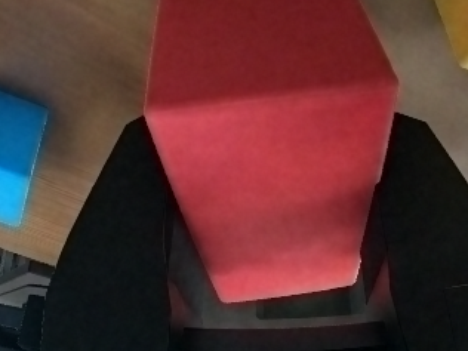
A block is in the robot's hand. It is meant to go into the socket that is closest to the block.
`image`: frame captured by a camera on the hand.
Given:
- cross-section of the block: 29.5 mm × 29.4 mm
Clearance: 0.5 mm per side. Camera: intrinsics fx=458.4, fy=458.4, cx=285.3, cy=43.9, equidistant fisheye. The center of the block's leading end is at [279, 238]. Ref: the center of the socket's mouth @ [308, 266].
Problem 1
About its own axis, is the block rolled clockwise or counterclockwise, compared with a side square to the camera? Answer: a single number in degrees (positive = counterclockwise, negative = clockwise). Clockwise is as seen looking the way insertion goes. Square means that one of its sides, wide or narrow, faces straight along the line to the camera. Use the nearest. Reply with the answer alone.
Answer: +3

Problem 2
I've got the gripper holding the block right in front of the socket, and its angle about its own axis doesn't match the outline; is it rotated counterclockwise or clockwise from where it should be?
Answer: It's rotated 6° counterclockwise from where it should be.

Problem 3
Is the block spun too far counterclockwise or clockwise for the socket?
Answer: Counterclockwise

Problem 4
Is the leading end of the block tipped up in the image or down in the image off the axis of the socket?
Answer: Down

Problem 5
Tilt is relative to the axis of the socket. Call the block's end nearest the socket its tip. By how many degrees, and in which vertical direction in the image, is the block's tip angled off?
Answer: 8° down

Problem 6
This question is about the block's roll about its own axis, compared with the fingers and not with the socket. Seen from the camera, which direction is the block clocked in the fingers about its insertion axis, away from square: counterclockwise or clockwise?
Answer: counterclockwise

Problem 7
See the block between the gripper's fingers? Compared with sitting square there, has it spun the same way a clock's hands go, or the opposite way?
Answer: It has spun the opposite way to a clock's hands, by 6°.

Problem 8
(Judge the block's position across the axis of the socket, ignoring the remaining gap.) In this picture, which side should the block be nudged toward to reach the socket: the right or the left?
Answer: It should be nudged toward the right.

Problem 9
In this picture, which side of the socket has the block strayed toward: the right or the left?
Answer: It has strayed toward the left.

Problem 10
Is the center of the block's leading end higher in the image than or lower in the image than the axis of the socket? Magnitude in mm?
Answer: 0.7 mm lower

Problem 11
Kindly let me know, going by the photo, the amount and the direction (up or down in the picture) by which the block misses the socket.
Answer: Down, 0.7 mm

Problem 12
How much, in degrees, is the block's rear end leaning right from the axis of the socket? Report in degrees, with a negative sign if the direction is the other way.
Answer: -1
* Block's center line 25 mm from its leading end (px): [274, 179]
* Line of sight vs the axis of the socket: 15°
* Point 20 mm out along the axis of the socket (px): [310, 246]
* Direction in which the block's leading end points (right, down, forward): [0.03, 0.78, 0.63]
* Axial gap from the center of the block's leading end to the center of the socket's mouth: 28.0 mm
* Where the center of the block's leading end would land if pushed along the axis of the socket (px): [282, 269]
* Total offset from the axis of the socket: 7.4 mm
